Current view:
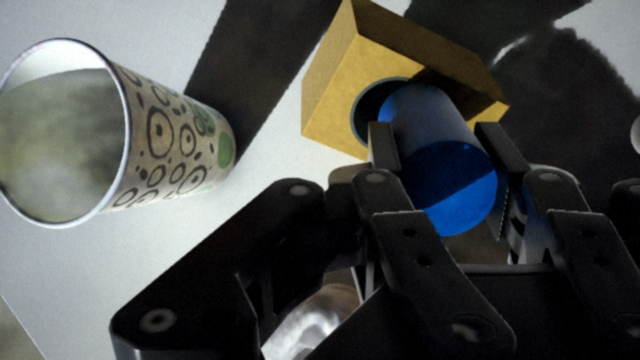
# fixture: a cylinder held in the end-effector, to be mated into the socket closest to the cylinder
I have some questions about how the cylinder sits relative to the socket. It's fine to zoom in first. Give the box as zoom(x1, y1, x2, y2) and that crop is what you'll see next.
zoom(250, 40, 560, 350)
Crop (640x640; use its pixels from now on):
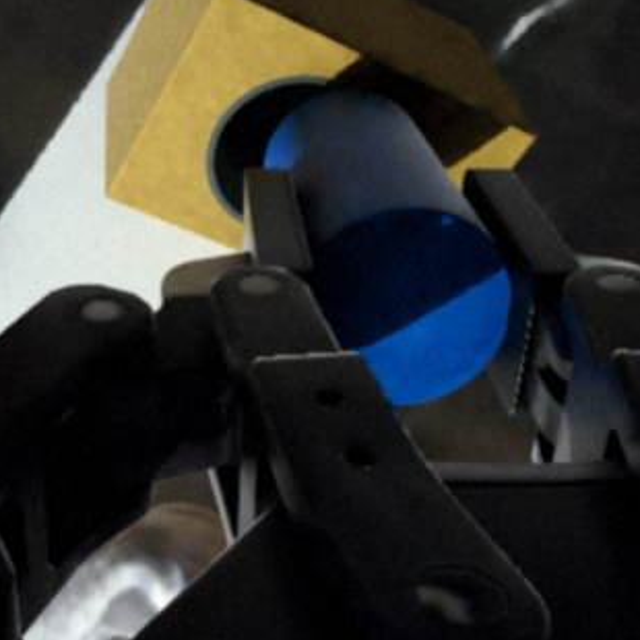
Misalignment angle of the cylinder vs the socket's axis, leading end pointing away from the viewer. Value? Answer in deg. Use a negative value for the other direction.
11
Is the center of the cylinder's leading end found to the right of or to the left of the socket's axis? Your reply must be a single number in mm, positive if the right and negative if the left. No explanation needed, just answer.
7.7
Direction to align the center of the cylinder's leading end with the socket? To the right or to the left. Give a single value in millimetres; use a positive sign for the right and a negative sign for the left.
-7.7
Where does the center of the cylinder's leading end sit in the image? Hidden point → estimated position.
[343, 167]
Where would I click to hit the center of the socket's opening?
[297, 159]
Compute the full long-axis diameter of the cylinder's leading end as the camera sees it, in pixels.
163 px
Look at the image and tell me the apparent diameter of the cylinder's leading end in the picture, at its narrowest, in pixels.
150 px
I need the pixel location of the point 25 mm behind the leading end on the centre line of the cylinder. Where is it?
[365, 217]
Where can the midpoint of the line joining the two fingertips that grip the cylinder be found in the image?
[368, 229]
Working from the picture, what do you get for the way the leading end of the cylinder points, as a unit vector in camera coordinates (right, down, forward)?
[0.02, -0.43, 0.90]
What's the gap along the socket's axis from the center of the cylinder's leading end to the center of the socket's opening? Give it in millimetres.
3.9 mm
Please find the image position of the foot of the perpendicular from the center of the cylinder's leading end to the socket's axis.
[300, 170]
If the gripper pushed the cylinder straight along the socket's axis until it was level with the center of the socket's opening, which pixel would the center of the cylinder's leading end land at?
[340, 156]
